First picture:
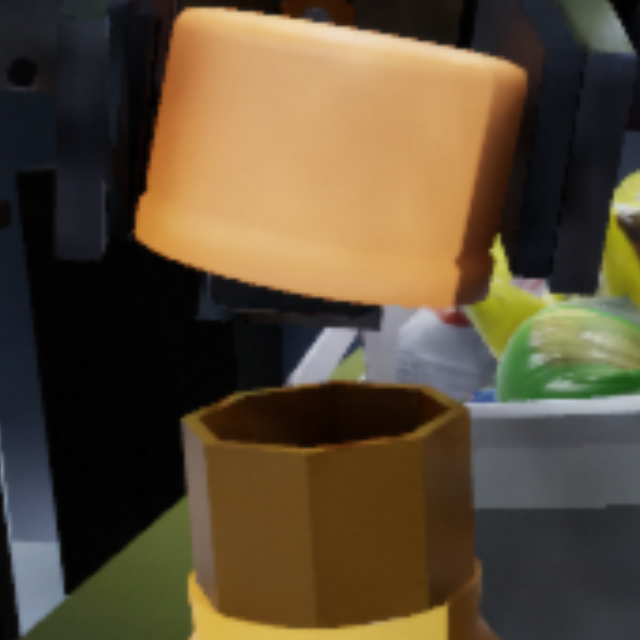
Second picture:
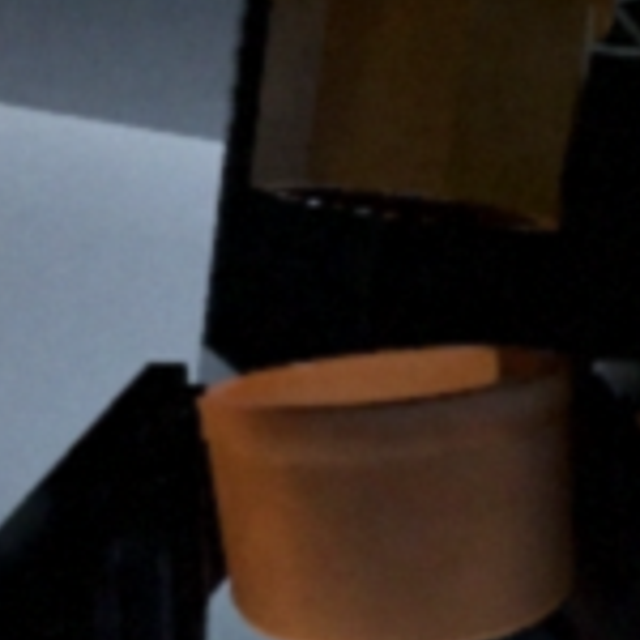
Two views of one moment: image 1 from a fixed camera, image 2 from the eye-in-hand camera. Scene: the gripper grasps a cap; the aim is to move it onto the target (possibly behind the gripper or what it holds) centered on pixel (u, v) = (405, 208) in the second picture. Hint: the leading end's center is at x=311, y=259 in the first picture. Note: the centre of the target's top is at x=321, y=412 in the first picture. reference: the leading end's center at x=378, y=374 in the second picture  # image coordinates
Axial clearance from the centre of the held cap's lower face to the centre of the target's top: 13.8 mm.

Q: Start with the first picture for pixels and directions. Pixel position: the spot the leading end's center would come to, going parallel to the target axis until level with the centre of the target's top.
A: x=321, y=413

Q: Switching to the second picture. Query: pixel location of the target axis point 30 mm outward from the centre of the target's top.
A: x=350, y=556

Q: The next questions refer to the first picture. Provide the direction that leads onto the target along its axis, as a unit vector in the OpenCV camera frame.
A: [0.09, 0.96, 0.27]

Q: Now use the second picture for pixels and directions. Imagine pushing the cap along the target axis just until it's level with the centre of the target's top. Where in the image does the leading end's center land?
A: x=405, y=208

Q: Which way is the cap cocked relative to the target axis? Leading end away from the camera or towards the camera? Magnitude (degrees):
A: 2° towards

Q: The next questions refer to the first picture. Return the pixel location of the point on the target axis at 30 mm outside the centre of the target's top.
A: x=298, y=68

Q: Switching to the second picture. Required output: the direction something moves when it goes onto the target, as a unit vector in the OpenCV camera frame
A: [0.14, -0.97, -0.18]

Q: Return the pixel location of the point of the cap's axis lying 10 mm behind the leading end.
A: x=390, y=487

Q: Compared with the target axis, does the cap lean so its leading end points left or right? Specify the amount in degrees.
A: 14° left
